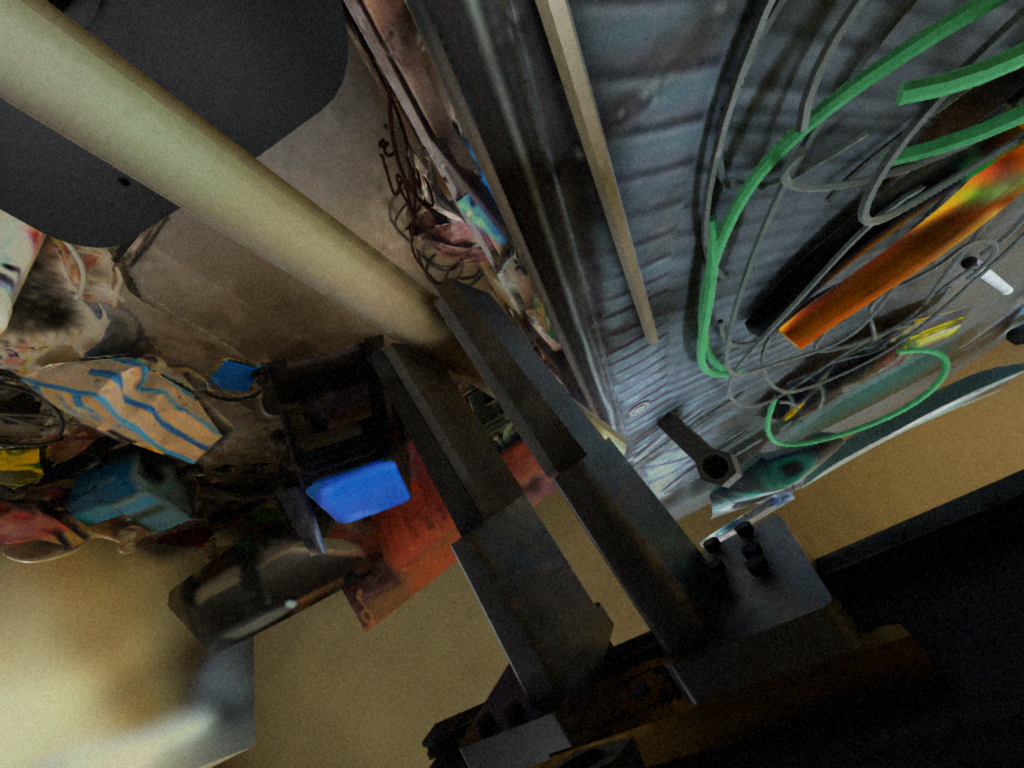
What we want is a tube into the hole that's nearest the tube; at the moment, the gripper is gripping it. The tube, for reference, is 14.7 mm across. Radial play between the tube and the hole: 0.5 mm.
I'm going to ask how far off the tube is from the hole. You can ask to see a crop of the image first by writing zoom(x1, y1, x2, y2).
zoom(570, 320, 800, 550)
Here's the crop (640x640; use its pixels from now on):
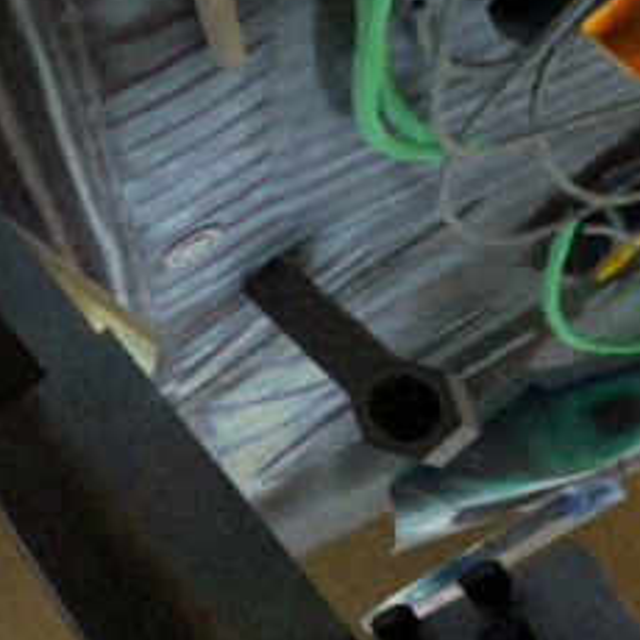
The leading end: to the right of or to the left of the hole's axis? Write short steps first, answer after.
Leading end at (113,358), hole at (403,407)
Gap along the axis ≈ 135.1 mm
Pushed straight in, it lands at (342,423)
Its miss has a component of 62.0 px left
Scale that way ≈ 4.42 px/mm
Offset = 62.0 / 4.42 = 14.0 mm
Final answer: left
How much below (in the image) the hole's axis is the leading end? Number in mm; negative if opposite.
3.0
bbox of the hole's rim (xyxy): [367, 374, 439, 441]
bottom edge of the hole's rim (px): (408,441)
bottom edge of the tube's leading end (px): (112,406)
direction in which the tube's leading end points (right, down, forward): [0.63, 0.43, 0.65]
